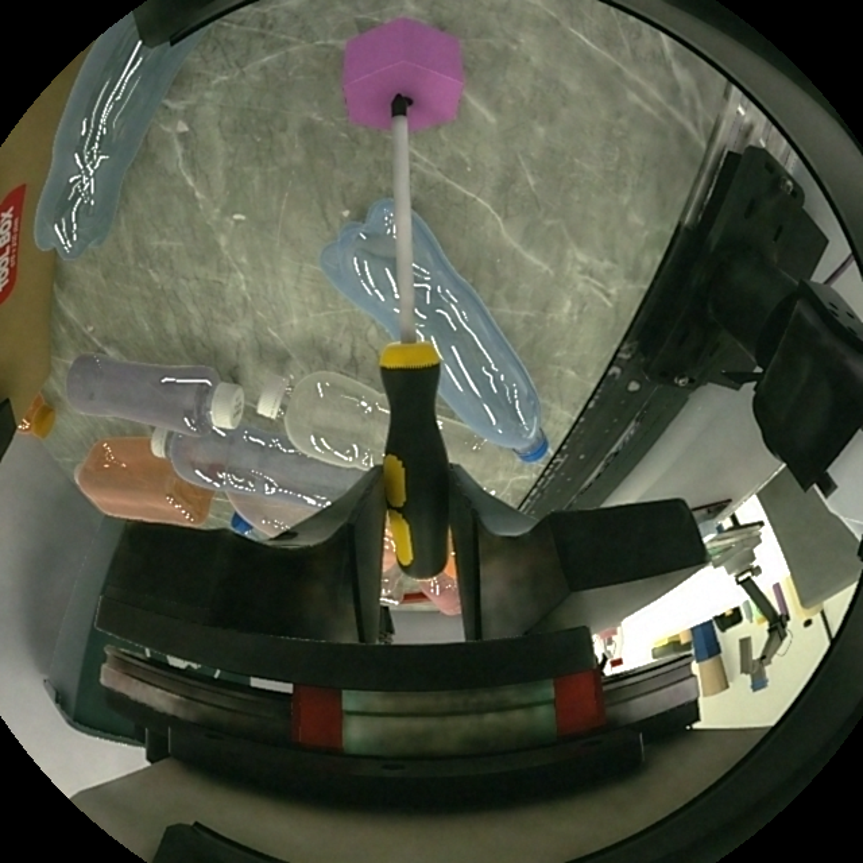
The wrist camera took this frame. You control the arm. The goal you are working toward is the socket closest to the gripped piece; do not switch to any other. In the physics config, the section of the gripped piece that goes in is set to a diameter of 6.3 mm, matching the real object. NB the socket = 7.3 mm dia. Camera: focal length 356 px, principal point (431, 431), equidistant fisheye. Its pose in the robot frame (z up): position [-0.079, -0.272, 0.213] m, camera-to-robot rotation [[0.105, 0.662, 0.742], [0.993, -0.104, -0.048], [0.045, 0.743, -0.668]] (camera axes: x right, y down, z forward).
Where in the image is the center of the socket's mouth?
(402, 102)

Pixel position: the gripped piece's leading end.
(398, 94)

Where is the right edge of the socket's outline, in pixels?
(412, 102)

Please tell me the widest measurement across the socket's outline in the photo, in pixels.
19 px

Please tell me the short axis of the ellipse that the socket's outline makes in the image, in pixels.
10 px

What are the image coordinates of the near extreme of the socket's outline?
(402, 97)

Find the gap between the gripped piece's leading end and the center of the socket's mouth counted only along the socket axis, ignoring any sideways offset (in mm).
1 mm

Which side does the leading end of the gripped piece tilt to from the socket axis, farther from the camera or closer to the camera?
closer

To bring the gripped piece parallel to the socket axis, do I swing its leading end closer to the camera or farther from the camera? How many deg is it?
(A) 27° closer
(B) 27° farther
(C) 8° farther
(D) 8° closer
C

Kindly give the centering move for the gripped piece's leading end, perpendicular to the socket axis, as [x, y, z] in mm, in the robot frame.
[3.6, 1.0, -5.1]

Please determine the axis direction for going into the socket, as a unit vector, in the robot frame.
[-0.82, 0.07, -0.57]

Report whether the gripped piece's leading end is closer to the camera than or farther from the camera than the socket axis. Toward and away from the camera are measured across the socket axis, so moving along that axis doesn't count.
closer
